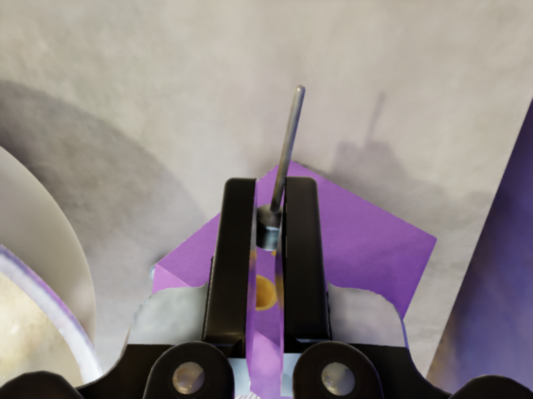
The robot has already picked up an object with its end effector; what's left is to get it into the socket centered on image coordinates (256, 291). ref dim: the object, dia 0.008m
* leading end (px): (267, 240)
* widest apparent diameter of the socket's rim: 37 px
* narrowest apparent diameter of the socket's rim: 29 px
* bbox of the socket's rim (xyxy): [238, 277, 274, 307]
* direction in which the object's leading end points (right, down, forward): [-0.15, 0.78, 0.60]
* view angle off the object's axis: 48°
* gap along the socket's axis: 27.6 mm
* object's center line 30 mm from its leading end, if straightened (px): (303, 131)
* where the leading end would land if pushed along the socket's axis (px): (245, 311)

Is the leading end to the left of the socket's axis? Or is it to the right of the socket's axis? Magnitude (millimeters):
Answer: left, 1.2 mm

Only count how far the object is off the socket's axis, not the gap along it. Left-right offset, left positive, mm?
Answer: 1.2 mm

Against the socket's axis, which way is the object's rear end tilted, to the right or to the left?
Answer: left

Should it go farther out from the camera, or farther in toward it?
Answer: Farther out from the camera, 7.7 mm.
